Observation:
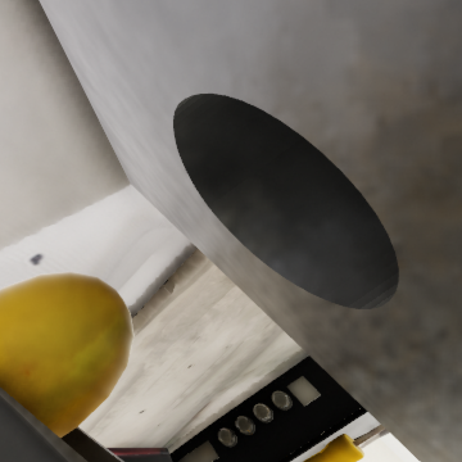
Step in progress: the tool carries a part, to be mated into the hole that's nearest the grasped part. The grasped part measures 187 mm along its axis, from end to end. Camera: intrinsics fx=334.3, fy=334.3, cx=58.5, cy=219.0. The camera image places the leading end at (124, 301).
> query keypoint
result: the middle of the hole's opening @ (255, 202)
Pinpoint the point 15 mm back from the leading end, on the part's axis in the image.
(54, 342)

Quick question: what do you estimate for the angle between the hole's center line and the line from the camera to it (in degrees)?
68

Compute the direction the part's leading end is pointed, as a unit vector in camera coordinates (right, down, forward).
[0.84, -0.53, -0.08]

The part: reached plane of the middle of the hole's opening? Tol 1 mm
no

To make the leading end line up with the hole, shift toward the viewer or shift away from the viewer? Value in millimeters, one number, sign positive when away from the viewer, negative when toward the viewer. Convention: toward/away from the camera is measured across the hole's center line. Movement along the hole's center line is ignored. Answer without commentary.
-20.7

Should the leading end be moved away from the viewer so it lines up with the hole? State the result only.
no

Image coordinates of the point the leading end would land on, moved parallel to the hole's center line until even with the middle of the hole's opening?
(218, 232)

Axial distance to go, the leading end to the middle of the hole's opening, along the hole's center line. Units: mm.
20.6 mm

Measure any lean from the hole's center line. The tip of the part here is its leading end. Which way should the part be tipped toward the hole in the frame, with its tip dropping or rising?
rising

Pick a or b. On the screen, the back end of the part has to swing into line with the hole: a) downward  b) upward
a
